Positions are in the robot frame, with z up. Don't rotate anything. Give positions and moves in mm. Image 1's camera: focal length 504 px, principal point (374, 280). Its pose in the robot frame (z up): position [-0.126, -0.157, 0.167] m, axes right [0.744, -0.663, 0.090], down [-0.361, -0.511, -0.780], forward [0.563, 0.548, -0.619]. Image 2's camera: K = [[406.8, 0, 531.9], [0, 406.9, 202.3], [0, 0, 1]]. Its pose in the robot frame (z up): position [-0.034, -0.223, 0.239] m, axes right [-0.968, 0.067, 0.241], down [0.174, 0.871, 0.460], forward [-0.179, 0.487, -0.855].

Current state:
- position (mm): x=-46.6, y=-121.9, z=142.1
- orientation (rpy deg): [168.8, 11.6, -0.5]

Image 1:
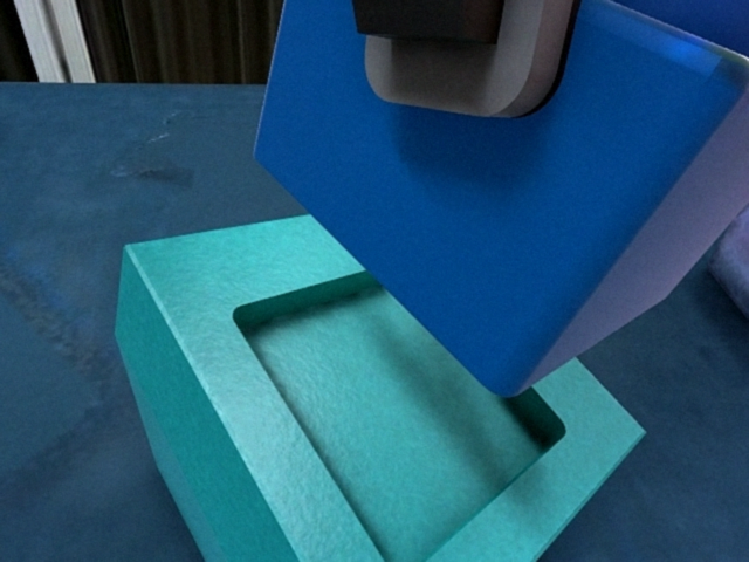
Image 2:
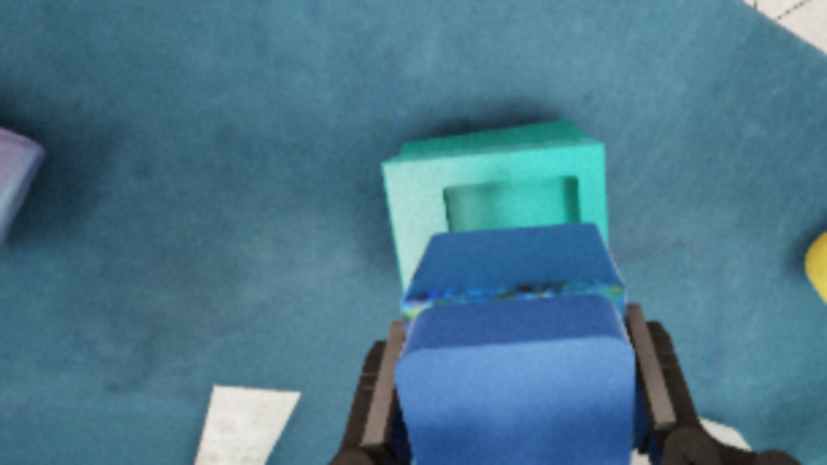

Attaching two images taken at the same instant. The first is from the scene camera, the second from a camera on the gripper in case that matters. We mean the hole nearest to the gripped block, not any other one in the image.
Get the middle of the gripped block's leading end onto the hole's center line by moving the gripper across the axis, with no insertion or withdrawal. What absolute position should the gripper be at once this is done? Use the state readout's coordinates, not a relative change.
x=-46.9, y=-131.0, z=139.5
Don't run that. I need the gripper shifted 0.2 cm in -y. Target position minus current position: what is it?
x=0.0, y=-2.0, z=0.0
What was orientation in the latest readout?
[168.8, 11.6, -0.5]
